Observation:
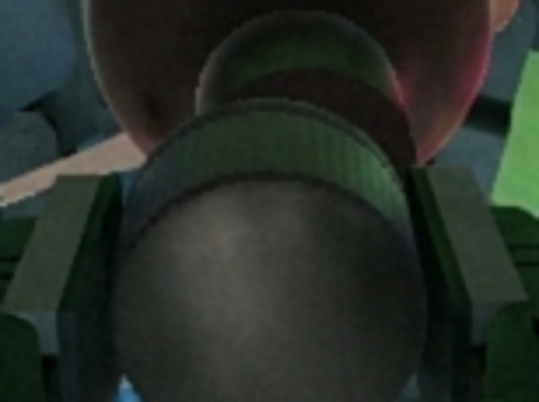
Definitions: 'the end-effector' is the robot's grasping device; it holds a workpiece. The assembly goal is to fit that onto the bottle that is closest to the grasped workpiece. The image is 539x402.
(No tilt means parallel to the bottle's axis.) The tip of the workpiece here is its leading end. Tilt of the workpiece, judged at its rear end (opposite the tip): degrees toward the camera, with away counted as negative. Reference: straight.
5°

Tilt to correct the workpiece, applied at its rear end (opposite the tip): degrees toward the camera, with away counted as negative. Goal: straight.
-5°

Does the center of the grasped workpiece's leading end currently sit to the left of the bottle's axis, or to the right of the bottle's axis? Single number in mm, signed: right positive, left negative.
-5

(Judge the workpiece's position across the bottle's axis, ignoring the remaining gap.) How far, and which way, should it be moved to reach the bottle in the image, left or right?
5 mm right
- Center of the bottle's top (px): [305, 170]
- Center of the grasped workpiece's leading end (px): [266, 231]
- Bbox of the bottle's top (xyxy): [193, 67, 417, 268]
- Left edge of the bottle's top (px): [192, 178]
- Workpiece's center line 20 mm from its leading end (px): [268, 313]
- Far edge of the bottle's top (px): [312, 269]
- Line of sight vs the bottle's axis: 27 degrees
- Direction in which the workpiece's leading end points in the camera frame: [-0.01, -0.28, 0.96]
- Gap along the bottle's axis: 14 mm
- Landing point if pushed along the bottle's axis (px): [264, 174]
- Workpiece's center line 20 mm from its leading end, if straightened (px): [270, 328]
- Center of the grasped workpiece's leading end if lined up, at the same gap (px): [311, 226]
